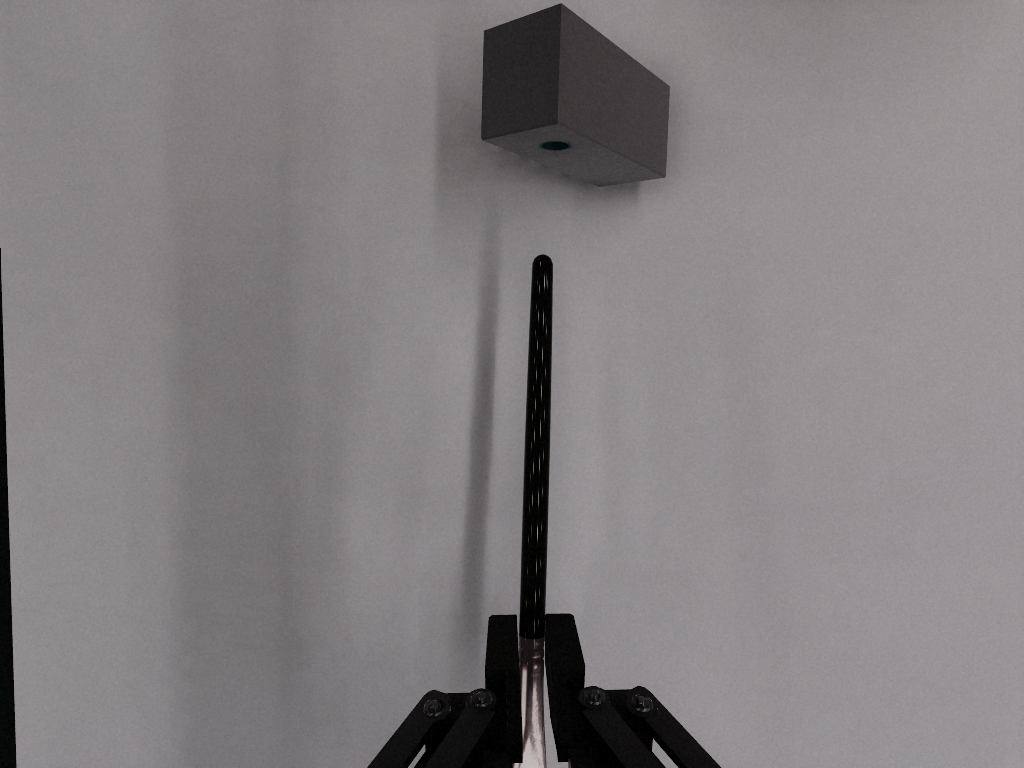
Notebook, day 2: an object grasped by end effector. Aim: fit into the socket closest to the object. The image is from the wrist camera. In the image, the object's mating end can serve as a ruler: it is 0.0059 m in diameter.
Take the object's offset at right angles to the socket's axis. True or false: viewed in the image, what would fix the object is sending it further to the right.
True

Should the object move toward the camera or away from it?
toward

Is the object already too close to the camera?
No

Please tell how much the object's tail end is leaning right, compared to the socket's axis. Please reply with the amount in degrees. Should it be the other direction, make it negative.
0

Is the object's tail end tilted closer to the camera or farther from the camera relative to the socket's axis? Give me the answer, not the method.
Closer
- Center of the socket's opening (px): [555, 145]
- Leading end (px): [542, 254]
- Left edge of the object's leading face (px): [533, 254]
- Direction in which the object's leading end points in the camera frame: [0.03, -1.00, 0.04]
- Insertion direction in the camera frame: [0.03, -1.00, -0.07]
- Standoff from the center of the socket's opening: 27.8 mm
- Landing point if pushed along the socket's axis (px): [546, 148]
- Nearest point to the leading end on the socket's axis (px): [551, 253]
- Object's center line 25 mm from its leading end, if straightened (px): [539, 348]
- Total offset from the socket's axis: 3.4 mm
